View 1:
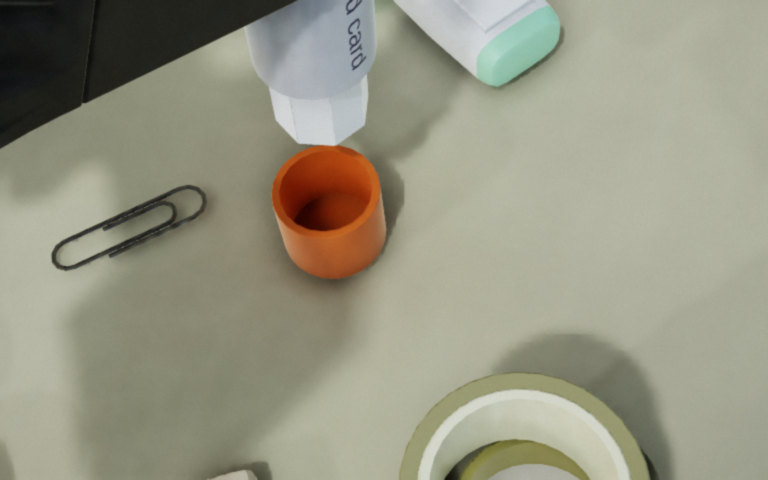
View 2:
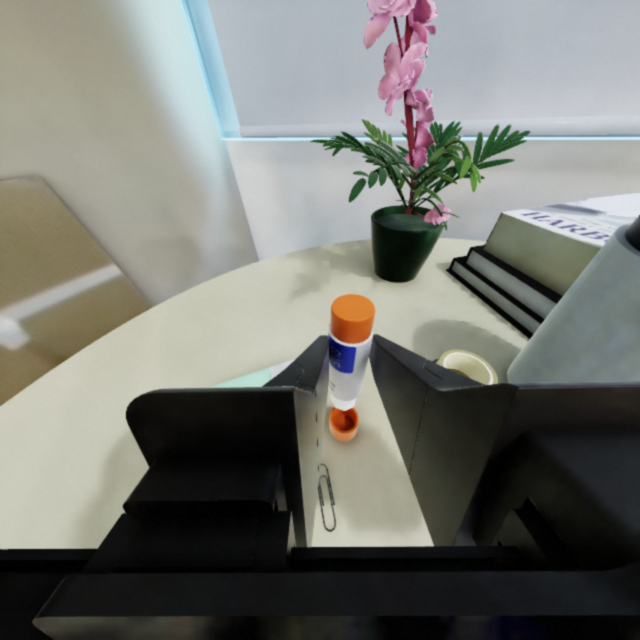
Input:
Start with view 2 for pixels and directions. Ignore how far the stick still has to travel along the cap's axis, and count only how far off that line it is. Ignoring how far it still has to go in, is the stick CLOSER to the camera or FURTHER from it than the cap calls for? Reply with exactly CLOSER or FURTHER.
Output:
FURTHER
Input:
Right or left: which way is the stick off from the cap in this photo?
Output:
It's off to the left.
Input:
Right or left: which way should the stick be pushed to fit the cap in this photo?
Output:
It should be pushed to the right.
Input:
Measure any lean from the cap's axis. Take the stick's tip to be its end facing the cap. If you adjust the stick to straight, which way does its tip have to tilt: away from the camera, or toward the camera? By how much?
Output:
Away from the camera, 2 degrees
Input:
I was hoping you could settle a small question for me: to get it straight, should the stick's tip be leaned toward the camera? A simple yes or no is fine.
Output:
No
